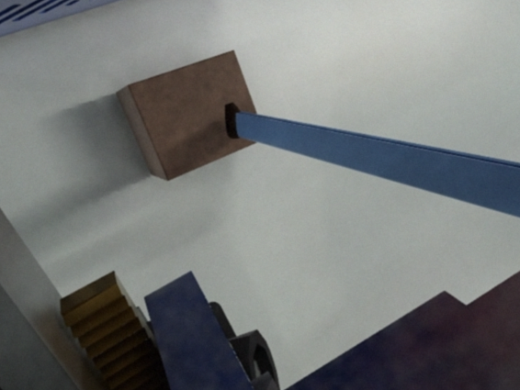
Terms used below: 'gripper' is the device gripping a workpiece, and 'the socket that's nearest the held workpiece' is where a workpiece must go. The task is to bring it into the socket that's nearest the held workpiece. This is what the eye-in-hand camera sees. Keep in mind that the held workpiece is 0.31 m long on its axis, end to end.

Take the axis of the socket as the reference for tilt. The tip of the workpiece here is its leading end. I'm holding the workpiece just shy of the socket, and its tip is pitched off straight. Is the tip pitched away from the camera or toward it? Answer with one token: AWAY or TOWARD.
TOWARD
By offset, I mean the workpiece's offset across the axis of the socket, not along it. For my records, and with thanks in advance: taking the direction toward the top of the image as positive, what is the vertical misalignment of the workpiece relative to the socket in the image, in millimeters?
-2.2 mm
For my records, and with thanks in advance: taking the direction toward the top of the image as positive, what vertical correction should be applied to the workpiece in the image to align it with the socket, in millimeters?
+2.2 mm
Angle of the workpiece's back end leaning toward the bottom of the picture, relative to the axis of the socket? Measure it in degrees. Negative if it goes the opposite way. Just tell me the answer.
8
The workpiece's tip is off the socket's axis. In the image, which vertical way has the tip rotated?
Up
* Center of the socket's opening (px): [235, 120]
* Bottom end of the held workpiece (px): [242, 124]
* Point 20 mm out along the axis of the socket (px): [250, 119]
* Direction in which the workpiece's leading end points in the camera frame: [-0.55, -0.17, 0.82]
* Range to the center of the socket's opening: 23.9 cm
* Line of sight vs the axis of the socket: 20°
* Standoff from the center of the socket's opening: 9.7 mm
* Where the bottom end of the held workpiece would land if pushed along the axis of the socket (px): [235, 125]
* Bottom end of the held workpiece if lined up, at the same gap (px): [242, 120]
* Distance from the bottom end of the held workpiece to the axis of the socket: 2.2 mm
